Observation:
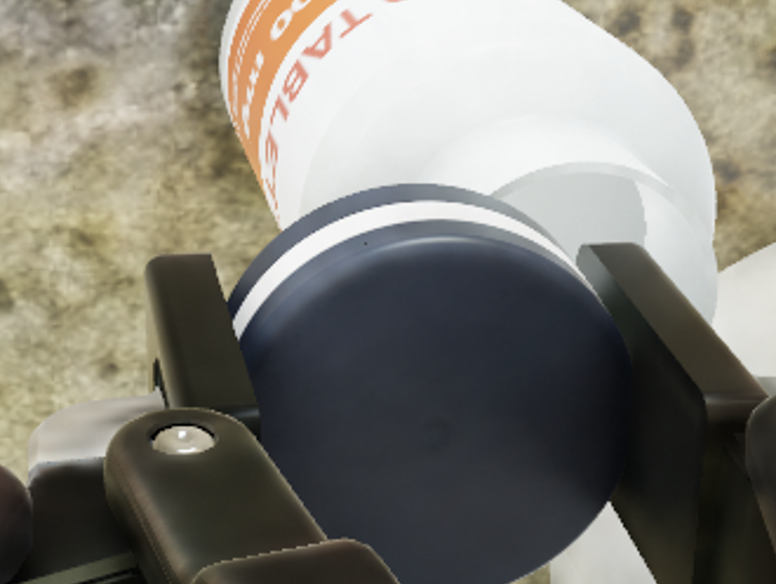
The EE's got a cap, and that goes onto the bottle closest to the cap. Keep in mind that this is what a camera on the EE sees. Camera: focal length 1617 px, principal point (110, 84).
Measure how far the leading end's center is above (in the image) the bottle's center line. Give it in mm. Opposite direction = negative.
-3.7

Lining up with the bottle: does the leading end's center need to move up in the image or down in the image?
Up

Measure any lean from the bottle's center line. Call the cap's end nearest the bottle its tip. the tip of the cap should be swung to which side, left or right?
left

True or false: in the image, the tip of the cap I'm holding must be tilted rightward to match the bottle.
False

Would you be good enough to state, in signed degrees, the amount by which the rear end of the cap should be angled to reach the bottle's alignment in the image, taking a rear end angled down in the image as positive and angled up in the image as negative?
-2°

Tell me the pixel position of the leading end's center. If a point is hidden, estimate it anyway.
(403, 360)

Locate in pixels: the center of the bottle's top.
(573, 301)

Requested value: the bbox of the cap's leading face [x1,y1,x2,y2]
[211, 180, 593, 527]

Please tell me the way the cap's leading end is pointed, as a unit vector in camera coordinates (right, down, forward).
[-0.03, -0.31, 0.95]

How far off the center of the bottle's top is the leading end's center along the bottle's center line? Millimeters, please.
5.5 mm

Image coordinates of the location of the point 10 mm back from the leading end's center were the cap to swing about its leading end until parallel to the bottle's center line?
(427, 405)

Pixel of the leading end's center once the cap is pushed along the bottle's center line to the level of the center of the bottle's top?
(391, 337)

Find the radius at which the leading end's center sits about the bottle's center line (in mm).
19.8 mm
